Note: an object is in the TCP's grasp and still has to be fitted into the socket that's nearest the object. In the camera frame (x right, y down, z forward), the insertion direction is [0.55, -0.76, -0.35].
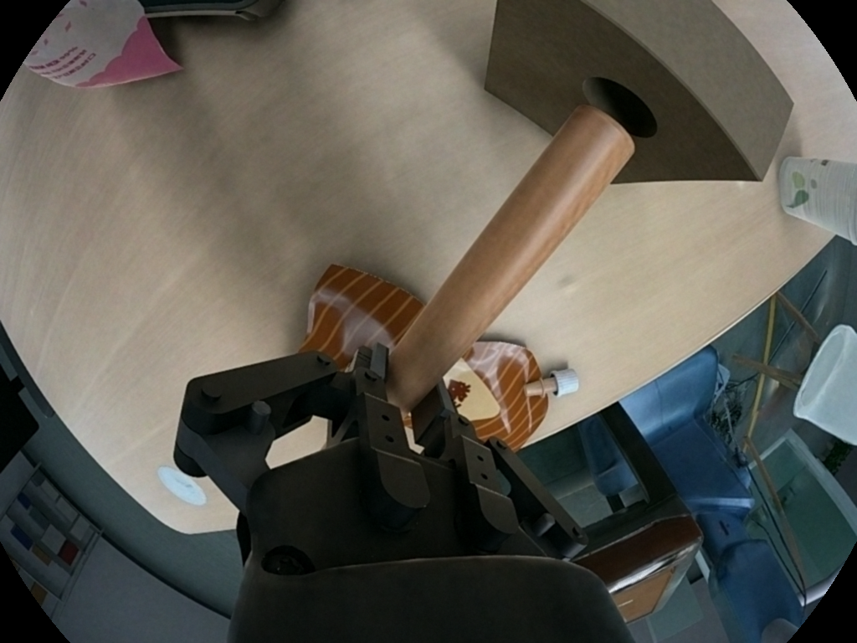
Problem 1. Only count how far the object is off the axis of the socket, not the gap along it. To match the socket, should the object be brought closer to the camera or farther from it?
Closer
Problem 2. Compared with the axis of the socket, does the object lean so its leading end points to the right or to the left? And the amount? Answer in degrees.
3 deg right
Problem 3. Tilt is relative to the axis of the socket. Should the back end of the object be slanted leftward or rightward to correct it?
It should be slanted rightward.
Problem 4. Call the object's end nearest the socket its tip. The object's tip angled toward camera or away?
toward
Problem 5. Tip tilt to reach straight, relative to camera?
8° away from the camera.
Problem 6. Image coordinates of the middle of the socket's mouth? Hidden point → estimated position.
(619, 108)
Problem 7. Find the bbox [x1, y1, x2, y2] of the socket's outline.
[582, 77, 657, 137]
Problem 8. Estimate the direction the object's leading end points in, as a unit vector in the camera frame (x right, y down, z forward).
[0.54, -0.69, -0.48]
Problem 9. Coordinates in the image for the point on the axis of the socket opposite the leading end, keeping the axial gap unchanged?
(608, 123)
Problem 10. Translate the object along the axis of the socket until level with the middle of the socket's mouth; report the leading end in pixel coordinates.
(618, 110)
